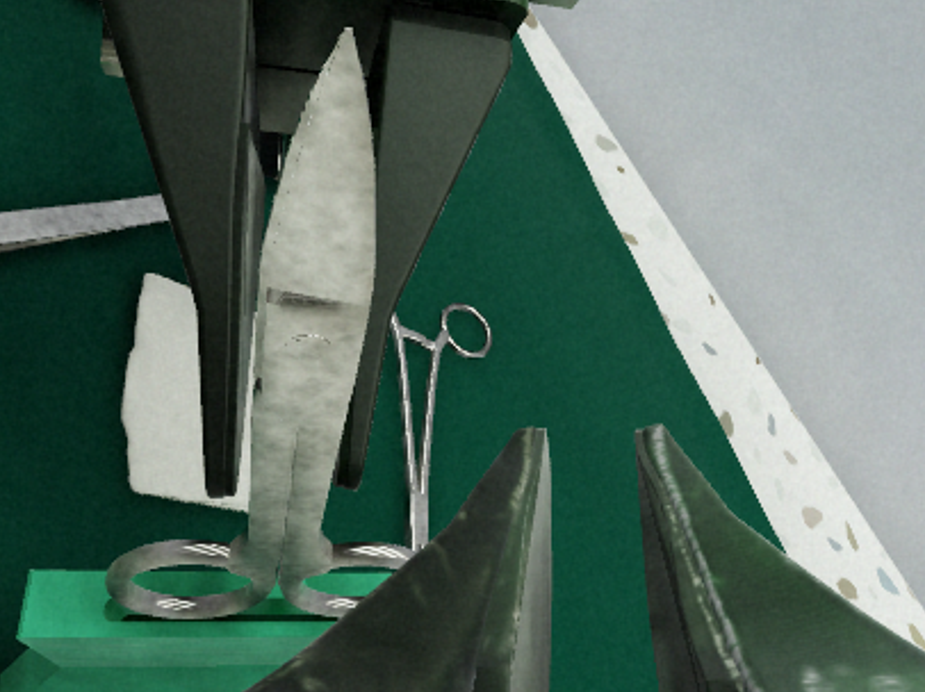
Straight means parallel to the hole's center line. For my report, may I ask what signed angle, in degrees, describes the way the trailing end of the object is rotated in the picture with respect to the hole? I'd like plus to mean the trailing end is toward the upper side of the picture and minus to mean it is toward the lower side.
+11°

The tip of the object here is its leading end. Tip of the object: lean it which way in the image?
Right

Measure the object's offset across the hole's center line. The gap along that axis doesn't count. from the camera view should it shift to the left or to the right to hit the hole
to the left

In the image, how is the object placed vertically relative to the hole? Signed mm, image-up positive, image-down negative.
-1.4 mm
